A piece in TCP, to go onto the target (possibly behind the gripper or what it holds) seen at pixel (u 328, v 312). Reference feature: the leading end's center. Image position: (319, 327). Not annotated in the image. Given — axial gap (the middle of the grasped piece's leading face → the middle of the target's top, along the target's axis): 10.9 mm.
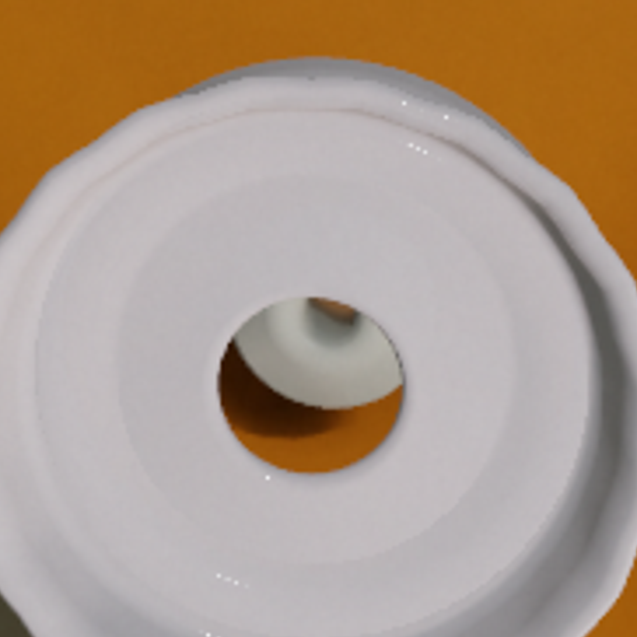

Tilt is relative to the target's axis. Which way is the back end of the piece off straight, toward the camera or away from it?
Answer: Toward the camera, by 2°.
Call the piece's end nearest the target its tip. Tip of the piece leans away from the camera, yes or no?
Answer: Yes
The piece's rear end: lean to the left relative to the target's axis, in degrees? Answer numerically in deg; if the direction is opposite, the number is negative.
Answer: -4
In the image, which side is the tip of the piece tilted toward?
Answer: Left
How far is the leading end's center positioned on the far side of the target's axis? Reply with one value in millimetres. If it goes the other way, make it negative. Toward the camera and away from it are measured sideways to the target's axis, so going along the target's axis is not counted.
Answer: -2
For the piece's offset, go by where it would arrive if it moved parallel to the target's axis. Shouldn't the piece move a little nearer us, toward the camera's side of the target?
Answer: No
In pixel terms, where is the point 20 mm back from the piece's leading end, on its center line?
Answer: (304, 416)
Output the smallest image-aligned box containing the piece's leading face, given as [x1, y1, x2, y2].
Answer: [47, 57, 594, 585]
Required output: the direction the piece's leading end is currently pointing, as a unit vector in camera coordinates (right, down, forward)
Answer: [0.04, -0.18, 0.98]
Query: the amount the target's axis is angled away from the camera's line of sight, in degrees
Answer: 19 degrees
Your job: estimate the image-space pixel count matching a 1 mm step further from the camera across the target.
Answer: 11.8
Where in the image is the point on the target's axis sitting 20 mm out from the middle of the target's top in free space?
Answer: (296, 395)
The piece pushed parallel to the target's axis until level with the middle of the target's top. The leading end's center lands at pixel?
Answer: (334, 286)
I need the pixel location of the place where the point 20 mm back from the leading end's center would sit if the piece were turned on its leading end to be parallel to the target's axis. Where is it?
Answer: (284, 419)
